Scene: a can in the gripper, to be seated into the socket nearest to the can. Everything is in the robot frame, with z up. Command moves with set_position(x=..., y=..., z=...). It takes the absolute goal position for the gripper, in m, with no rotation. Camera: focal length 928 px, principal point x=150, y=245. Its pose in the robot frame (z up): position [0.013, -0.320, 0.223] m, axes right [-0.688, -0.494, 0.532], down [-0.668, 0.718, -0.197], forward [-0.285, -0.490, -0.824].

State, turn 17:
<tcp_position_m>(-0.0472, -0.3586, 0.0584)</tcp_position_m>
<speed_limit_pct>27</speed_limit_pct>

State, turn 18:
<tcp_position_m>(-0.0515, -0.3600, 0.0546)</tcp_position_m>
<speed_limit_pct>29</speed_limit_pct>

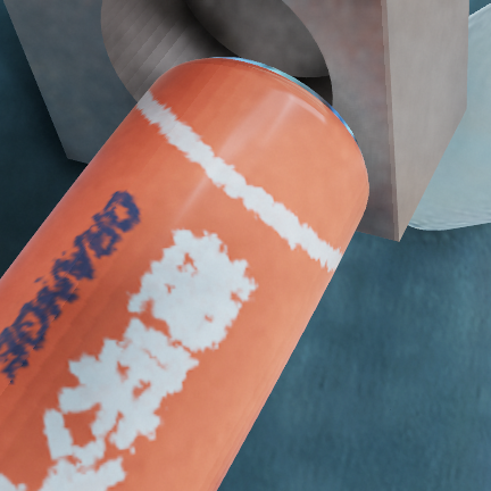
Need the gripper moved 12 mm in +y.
set_position(x=-0.0515, y=-0.3480, z=0.0546)
